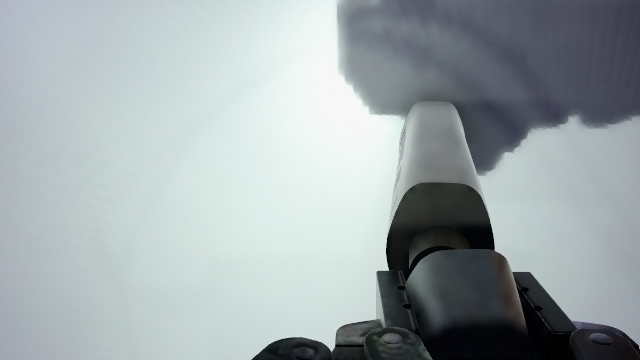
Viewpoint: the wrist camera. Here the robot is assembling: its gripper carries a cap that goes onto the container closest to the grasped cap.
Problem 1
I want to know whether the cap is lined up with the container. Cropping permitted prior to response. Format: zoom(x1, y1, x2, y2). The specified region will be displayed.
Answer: zoom(350, 140, 570, 360)
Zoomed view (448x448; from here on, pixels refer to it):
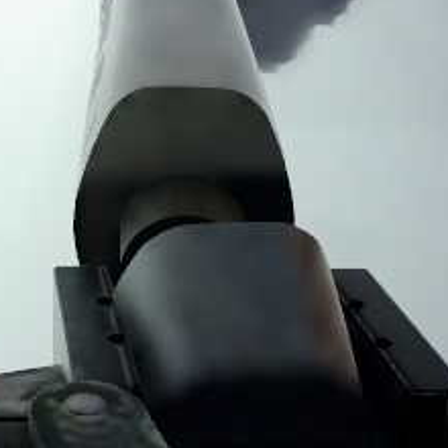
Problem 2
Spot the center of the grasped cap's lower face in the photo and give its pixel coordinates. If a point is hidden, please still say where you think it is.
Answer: (216, 343)
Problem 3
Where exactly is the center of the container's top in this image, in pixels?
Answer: (186, 274)
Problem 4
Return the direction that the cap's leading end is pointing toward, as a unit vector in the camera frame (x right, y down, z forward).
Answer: [0.01, -0.62, 0.78]
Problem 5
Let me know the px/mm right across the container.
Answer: 7.4
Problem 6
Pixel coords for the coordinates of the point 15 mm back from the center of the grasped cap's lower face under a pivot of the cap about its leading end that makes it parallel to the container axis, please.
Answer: (224, 414)
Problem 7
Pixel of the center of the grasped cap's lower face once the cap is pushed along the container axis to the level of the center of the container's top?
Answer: (212, 310)
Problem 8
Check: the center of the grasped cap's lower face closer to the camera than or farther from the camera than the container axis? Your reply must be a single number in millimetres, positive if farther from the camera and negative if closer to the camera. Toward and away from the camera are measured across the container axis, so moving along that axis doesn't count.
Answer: 6.0
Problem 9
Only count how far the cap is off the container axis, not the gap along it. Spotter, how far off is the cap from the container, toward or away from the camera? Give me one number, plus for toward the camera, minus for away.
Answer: -6.0 mm
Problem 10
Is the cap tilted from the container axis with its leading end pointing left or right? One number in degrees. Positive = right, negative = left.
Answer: -5
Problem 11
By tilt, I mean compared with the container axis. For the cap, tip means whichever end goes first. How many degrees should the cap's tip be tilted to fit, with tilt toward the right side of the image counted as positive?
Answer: 5°
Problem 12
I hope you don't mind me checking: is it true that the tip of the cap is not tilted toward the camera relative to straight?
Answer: No
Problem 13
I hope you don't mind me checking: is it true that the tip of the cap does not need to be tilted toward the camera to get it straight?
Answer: Yes
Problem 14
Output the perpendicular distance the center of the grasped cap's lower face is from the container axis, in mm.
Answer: 6.7 mm
